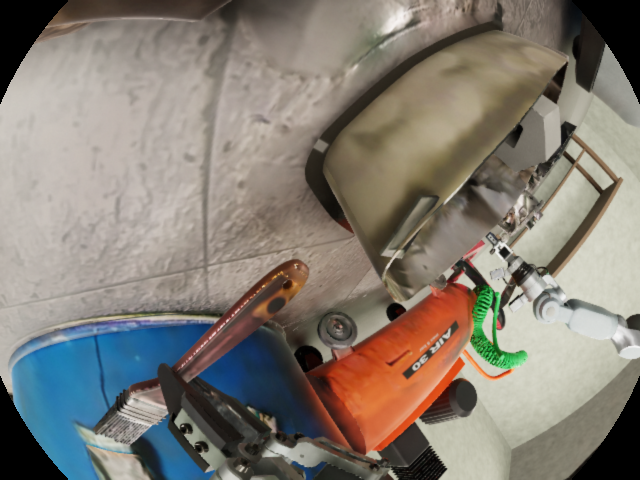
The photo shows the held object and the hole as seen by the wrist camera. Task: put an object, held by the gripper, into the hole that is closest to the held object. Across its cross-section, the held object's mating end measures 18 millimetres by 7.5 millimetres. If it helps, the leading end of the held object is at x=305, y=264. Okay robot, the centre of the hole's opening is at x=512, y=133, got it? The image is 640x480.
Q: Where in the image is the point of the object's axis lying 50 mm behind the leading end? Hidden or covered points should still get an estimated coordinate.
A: x=229, y=331
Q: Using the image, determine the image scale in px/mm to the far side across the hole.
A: 0.9
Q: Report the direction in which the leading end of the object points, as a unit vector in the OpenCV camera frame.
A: [0.73, -0.65, 0.20]
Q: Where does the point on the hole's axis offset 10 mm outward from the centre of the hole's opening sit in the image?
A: x=508, y=137
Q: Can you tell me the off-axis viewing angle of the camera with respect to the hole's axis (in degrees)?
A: 30.9°
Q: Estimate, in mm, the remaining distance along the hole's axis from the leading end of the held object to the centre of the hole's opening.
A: 190.0 mm
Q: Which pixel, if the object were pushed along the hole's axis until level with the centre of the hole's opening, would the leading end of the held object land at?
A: x=512, y=133
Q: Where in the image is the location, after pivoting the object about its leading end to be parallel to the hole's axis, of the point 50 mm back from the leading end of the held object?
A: x=220, y=314
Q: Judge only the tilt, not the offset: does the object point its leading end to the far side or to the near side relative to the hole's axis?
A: Far side
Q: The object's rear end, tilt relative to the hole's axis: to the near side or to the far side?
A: Near side
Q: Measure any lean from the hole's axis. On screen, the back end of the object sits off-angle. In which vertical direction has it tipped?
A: Down
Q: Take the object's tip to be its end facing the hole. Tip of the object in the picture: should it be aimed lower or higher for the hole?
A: lower
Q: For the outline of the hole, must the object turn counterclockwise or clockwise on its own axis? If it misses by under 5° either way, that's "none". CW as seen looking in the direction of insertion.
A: Clockwise
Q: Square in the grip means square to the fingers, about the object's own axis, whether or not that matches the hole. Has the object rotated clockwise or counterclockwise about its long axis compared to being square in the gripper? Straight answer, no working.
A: Counterclockwise
